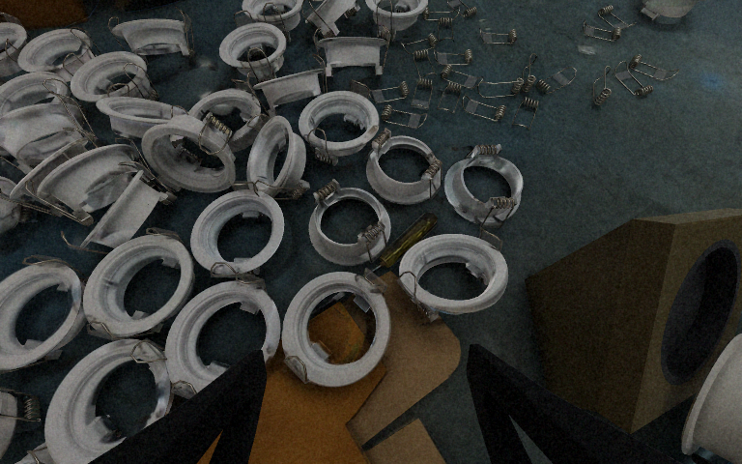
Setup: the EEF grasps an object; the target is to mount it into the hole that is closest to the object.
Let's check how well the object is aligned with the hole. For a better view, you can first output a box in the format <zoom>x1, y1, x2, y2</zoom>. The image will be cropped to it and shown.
<zoom>372, 94, 742, 464</zoom>
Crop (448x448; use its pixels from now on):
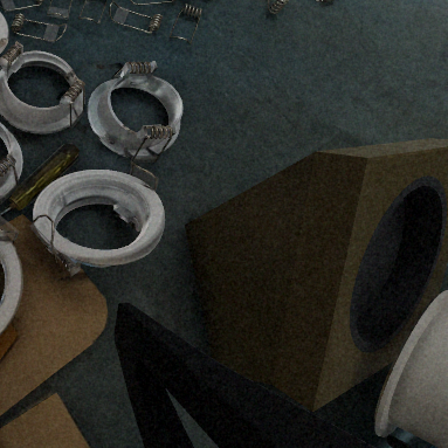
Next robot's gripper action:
Swing the object's tail end 4° nearer to the camera, pivoting on its leading end. Shift the object 32.5 mm toward the top of the picture and 22.0 mm nearer to the camera. Then guide it straight in.
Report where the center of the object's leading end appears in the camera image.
(410, 362)
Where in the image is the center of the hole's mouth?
(401, 267)
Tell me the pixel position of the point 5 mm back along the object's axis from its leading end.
(430, 371)
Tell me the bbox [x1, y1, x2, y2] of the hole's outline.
[355, 186, 442, 343]
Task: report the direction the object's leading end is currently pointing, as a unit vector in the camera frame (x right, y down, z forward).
[-0.46, -0.23, 0.86]
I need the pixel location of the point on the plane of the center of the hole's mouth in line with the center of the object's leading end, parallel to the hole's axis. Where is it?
(387, 351)
